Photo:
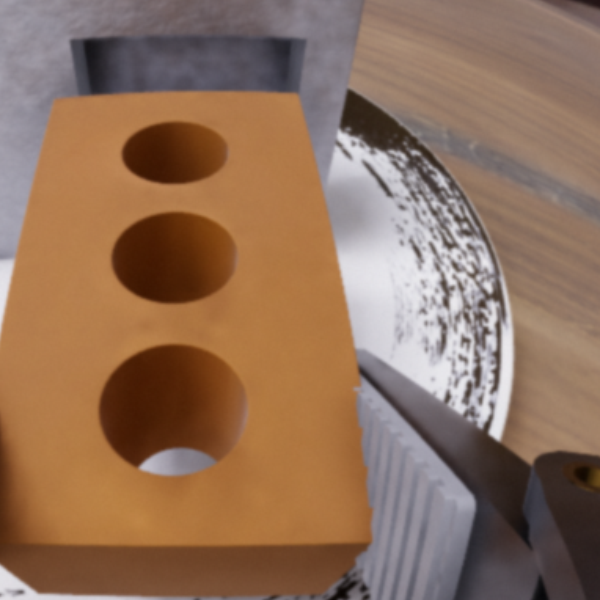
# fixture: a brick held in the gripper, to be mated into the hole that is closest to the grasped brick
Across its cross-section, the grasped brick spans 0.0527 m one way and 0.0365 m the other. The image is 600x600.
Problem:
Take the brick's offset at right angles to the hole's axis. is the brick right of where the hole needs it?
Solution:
no

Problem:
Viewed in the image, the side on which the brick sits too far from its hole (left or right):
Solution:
Left

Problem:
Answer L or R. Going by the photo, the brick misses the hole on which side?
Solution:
L

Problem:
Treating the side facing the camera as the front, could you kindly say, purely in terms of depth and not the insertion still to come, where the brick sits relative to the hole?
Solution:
Behind it

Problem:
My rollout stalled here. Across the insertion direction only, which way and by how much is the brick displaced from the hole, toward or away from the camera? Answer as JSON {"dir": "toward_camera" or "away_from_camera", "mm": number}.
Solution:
{"dir": "away_from_camera", "mm": 6}
